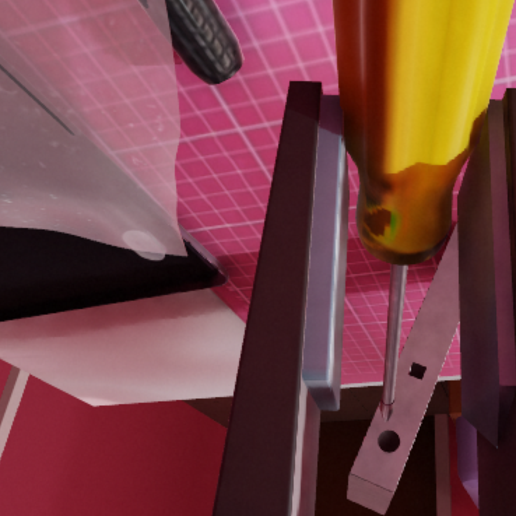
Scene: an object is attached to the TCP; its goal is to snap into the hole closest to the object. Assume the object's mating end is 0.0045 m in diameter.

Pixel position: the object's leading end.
[386, 418]

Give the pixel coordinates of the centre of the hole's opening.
[388, 441]

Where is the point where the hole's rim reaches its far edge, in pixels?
[391, 430]

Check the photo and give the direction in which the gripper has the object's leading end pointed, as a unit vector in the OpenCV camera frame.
[-0.01, 0.54, 0.84]

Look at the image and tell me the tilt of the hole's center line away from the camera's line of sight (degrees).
16°

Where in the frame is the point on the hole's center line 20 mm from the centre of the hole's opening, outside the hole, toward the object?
[394, 422]

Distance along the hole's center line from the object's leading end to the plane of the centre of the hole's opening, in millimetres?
16 mm

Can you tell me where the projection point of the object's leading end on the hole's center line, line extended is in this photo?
[393, 427]

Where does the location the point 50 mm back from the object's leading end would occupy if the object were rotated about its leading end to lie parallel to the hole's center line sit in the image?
[402, 353]

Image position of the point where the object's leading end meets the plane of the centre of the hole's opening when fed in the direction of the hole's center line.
[382, 433]

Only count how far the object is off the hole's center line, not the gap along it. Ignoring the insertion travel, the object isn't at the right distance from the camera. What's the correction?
Bring it closer to the camera.

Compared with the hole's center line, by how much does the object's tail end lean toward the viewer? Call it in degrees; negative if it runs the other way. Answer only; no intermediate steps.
-1

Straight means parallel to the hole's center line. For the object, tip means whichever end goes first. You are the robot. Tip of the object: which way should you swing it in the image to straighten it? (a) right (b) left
b
